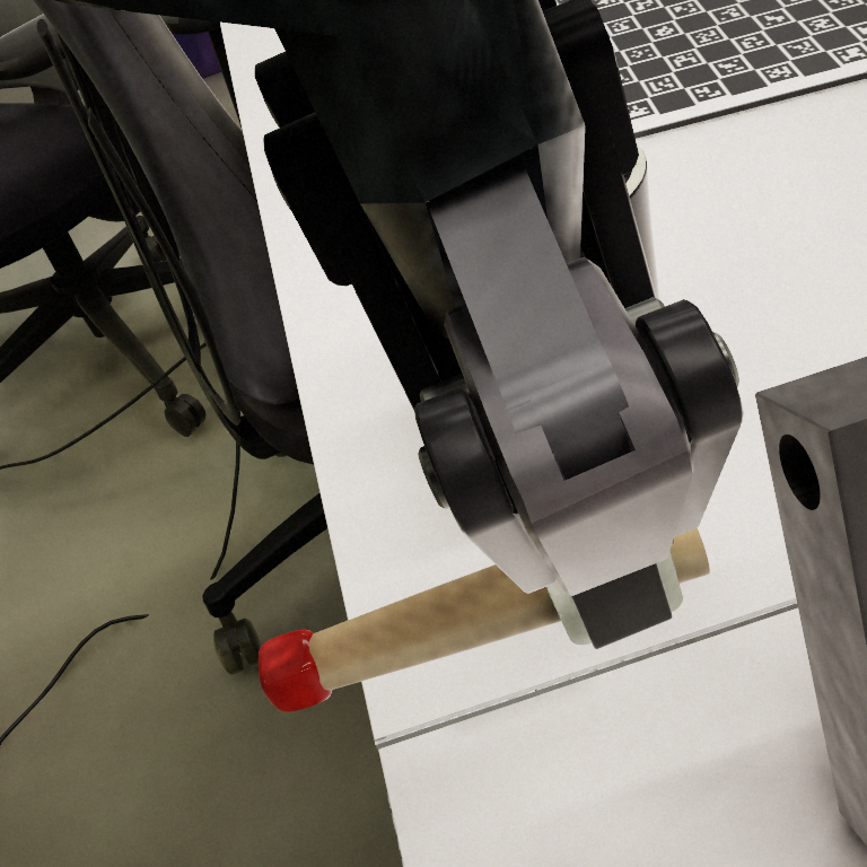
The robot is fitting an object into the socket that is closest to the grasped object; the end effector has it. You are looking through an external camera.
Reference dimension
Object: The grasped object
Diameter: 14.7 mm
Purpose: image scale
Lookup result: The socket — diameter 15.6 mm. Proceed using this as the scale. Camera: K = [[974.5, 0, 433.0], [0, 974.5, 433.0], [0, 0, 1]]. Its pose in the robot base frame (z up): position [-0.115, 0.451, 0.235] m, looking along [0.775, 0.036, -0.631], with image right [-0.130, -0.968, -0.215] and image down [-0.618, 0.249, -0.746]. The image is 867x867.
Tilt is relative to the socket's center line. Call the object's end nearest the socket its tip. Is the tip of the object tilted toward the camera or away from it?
toward
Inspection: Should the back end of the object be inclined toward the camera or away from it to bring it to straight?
The back end should be inclined 6° toward the camera.
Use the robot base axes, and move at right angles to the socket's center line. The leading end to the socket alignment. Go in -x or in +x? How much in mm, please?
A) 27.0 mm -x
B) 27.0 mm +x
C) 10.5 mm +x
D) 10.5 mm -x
C
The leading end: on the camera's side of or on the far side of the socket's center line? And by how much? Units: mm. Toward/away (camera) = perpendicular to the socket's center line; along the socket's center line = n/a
camera's side, 10.1 mm
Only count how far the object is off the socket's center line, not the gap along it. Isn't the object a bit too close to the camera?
Yes
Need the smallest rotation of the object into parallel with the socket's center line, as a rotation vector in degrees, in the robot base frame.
[5, 0, 4]
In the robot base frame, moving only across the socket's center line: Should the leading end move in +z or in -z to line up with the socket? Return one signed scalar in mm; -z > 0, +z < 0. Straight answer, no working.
4.2
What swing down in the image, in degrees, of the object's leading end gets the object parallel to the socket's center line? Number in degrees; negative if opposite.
0
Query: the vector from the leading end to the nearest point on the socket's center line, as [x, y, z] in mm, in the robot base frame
[10.5, 1.0, -4.2]
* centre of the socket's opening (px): (799, 472)
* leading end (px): (693, 536)
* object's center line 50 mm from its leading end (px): (437, 622)
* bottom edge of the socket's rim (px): (814, 510)
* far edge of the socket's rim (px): (785, 477)
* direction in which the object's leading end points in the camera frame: [0.94, -0.33, -0.07]
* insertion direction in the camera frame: [0.95, -0.31, 0.04]
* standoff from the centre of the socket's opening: 26.6 mm
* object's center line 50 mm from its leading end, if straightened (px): (435, 622)
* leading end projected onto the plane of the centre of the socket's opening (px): (828, 491)
